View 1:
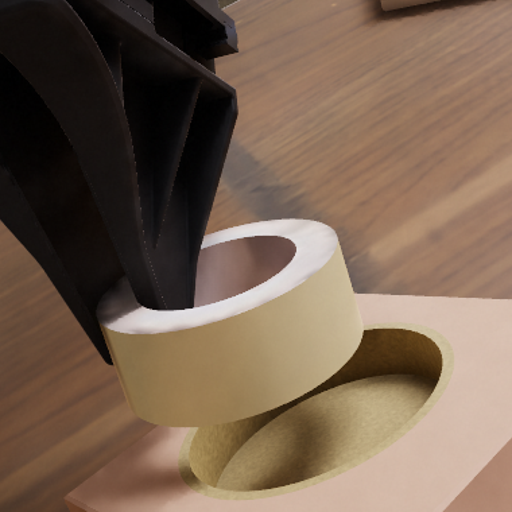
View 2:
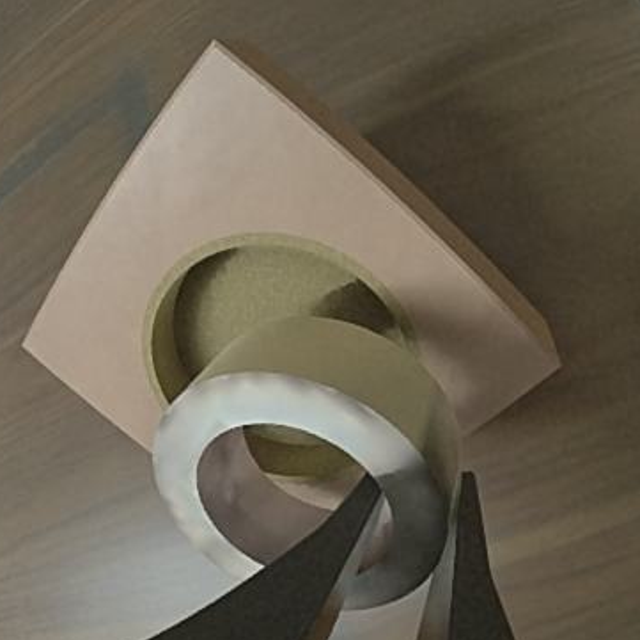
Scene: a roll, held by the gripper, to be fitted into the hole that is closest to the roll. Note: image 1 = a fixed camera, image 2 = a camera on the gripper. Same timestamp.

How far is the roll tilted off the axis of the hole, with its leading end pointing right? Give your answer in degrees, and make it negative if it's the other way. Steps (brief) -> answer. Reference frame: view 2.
Leading end at [325, 442]
20 mm back along its center line: [299, 492]
If it were straight, that would be at [310, 496]
The difference has a component of 11.5 px left
At about 4.36 px/mm, that's 11.5 / 4.36 = 2.6 mm
Its tail end leans asin(2.6 / 20) = 7° that way, so its leading end points right
Answer: 7
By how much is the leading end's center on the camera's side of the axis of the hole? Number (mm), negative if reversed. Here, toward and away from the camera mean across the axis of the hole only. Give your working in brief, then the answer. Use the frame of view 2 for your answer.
View 2: leading end at [325, 442], hole at [275, 374]
View 1: leading end at [243, 354], hole at [313, 400]
Let g be the gap along the axis, d the offset away from view 2's camera, and s the offset to the right in view 2
s ≈ 18.6 mm
In view 2 it looks 10.5 mm out along the axis: 0.57 g + 0.81 d - 0.09 s = 10.5
In view 1 it looks 19.3 mm out along the axis: 0.91 g + 0.34 d + 0.25 s = 19.3
Solving: g = 14.2 mm, d = 5.0 mm
Answer: -5.0
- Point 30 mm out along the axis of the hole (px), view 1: [268, 303]
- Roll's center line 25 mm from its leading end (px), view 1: [217, 274]
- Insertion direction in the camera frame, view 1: [0.40, 0.91, 0.13]
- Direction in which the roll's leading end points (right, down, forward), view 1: [0.29, 0.94, 0.19]
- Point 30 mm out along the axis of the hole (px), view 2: [243, 442]
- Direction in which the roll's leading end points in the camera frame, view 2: [0.31, -0.47, 0.83]
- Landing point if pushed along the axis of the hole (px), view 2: [334, 410]
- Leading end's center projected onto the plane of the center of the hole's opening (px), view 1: [264, 399]
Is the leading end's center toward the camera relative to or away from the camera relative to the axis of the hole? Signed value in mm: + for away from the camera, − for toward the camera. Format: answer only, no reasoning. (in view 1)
14.8
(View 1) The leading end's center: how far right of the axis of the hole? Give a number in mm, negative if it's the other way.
-12.0
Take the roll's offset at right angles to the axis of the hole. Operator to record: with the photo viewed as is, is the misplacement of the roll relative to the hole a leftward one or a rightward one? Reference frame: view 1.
Leftward
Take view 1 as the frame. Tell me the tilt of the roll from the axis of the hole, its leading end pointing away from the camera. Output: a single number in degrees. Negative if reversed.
4
